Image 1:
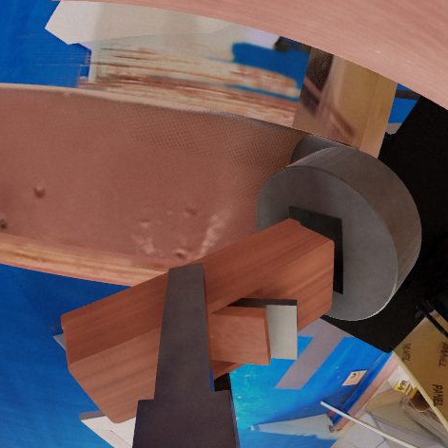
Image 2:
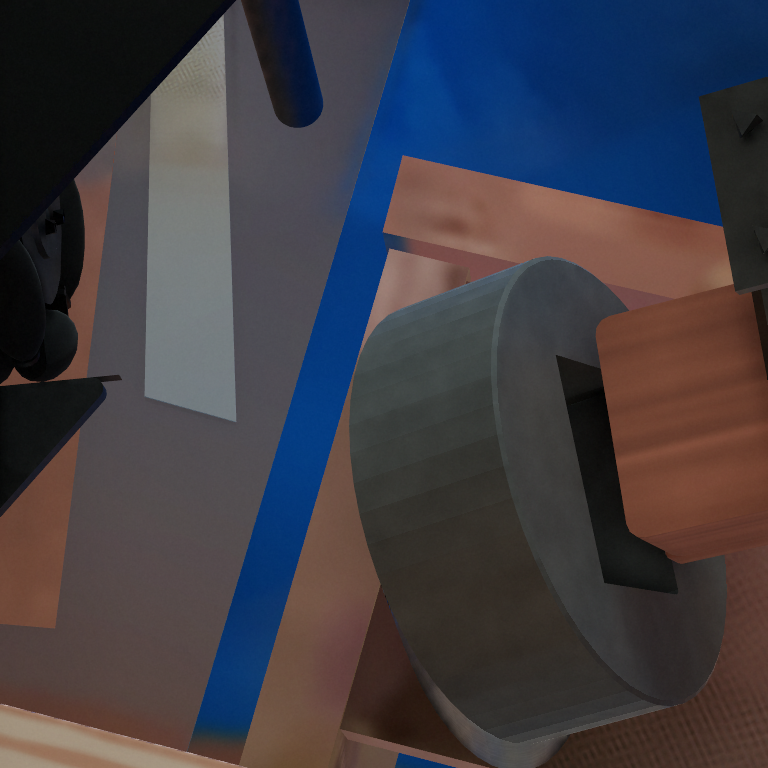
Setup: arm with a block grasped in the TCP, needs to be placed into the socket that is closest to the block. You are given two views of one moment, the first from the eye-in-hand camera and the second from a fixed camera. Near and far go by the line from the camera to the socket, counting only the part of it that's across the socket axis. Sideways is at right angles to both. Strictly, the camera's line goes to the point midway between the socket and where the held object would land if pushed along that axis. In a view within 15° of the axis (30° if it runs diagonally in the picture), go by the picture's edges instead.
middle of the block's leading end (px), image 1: (311, 263)
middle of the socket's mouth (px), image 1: (316, 250)
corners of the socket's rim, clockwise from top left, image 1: (288, 205), (341, 218), (342, 294), (297, 274)
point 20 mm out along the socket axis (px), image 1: (289, 273)
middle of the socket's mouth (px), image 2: (618, 476)
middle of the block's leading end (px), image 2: (636, 444)
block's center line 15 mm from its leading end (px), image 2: (716, 425)
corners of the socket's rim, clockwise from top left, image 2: (555, 354), (631, 378), (679, 595), (604, 582)
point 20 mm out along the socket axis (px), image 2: (718, 444)
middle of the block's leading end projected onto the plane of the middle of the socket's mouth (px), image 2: (612, 452)
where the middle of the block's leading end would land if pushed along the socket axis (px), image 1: (317, 258)
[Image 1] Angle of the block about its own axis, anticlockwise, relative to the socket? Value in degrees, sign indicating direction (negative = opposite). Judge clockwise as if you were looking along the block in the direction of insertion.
-2
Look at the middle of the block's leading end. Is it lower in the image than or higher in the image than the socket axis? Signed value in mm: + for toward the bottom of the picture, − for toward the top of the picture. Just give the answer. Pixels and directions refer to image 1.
+3.2
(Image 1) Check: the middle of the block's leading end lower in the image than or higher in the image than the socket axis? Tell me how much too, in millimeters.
3.2 mm lower
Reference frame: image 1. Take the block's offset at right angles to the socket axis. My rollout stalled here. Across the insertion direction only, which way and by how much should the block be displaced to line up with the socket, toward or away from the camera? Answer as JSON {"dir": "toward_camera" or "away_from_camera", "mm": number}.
{"dir": "toward_camera", "mm": 3.1}
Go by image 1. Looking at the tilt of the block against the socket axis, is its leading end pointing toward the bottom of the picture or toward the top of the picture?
down
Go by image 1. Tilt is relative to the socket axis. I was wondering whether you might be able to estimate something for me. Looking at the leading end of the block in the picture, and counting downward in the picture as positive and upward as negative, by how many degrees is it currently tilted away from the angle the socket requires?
+8°
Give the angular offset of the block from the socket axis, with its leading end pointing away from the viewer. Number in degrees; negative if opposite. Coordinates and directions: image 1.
-4
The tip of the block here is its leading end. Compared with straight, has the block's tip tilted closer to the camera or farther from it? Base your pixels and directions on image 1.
Closer to the camera.
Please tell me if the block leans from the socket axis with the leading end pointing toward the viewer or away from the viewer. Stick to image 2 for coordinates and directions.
toward
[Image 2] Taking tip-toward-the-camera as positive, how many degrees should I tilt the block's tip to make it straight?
-8 degrees
